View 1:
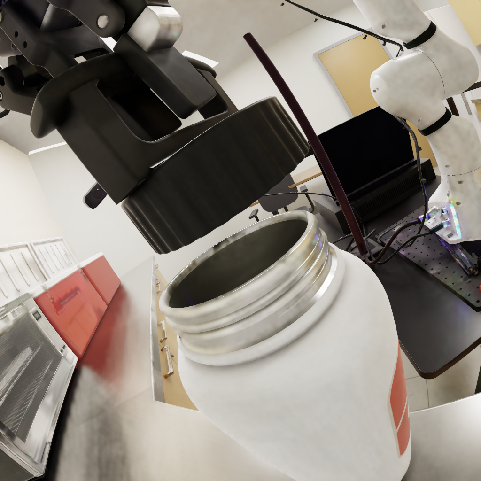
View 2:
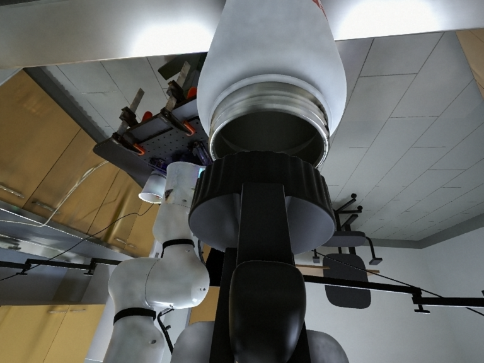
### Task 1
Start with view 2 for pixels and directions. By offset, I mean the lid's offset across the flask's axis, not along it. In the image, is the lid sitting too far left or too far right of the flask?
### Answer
Left

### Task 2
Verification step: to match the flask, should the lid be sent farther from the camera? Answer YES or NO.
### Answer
NO

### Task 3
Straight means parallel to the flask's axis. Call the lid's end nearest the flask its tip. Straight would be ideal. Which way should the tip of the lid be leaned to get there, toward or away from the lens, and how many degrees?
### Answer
Toward the lens, 8°

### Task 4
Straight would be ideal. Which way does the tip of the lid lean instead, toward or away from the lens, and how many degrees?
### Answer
Away from the lens, 8°
